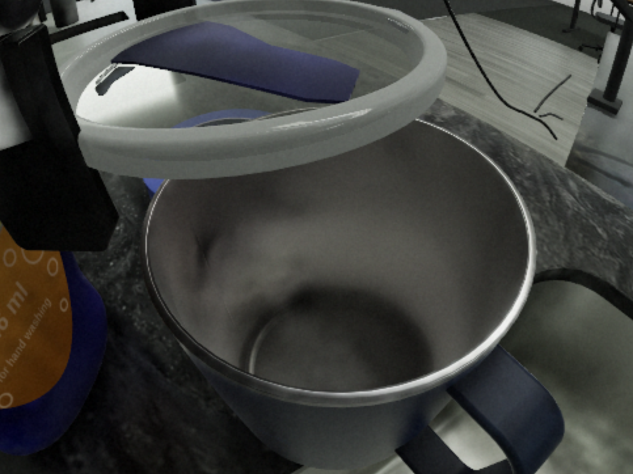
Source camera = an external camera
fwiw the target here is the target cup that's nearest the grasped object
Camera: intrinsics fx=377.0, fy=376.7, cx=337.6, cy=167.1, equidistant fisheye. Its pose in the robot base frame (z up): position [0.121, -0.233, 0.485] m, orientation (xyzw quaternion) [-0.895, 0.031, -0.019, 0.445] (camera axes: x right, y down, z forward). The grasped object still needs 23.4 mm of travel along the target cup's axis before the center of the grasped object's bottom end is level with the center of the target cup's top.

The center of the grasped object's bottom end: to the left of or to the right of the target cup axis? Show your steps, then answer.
Bottom at [236, 59], target cup at [338, 199]
Gap along the axis ≈ 23.4 mm
Pushed straight on, it lands at [247, 140]
Its miss has a component of 85.1 px to the left
Scale that way ≈ 4.11 px/mm
Offset = 85.1 / 4.11 = 20.7 mm
Final answer: Left
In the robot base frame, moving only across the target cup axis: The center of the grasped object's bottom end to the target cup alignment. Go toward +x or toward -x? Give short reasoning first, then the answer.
Move to the right ≈ 20.7 mm, along [1.00, 0.09, 0.00]
Move away from the viewer ≈ -26.9 mm, along [-0.09, 1.00, 0.00]
x: 20.7 × 1.0 + -26.9 × -0.09 = 23.1 mm
Final answer: +x
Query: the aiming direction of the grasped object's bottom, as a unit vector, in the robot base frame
[-0.01, 0.00, -1.00]
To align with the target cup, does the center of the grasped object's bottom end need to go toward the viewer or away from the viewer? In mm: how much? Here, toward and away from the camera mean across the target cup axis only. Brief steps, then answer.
Bottom at [236, 59], target cup at [338, 199]
Gap along the axis ≈ 23.4 mm
Pushed straight on, it lands at [247, 140]
Its miss has a component of 66.1 px away from the viewer
Scale that way ≈ 2.45 px/mm
Offset = 66.1 / 2.45 = 27.0 mm
Final answer: 27.0 mm toward
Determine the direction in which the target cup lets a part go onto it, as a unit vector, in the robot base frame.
[0.00, 0.00, -1.00]
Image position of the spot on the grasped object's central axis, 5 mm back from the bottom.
[234, 40]
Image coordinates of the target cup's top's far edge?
[315, 105]
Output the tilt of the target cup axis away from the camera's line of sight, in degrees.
48
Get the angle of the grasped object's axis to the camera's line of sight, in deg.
70
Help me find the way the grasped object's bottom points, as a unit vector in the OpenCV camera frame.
[-0.01, 0.80, 0.60]
